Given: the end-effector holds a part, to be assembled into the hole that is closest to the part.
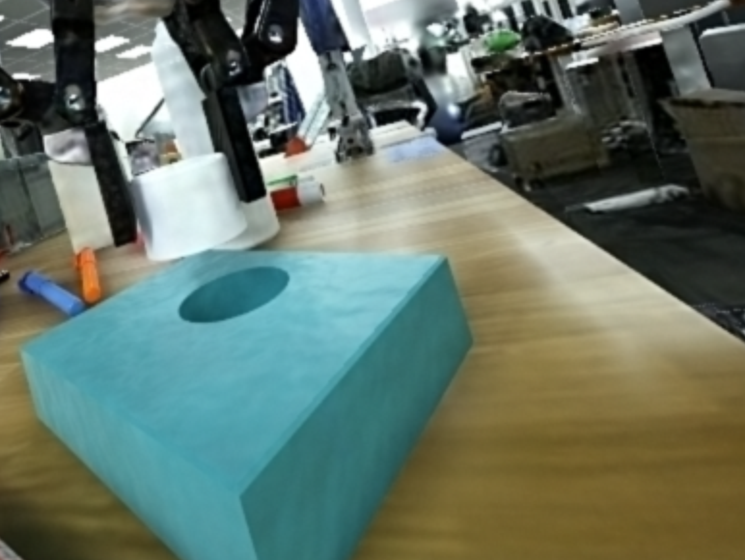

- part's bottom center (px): (197, 239)
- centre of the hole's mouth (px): (233, 291)
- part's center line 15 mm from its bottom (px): (185, 196)
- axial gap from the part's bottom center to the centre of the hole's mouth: 17.4 mm
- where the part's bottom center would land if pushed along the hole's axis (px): (212, 290)
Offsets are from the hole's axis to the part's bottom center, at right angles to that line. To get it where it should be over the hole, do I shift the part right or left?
right
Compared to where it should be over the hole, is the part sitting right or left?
left
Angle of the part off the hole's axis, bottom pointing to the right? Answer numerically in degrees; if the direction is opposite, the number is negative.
-1
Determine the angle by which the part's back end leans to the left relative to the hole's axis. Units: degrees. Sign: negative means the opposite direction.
-1
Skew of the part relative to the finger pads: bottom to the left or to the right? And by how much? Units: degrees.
1 deg right
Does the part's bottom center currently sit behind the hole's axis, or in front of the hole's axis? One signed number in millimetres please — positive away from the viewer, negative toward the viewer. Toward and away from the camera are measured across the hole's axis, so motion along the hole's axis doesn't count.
7.8
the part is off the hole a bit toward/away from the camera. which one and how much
away, 7.8 mm
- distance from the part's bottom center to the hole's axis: 10.1 mm
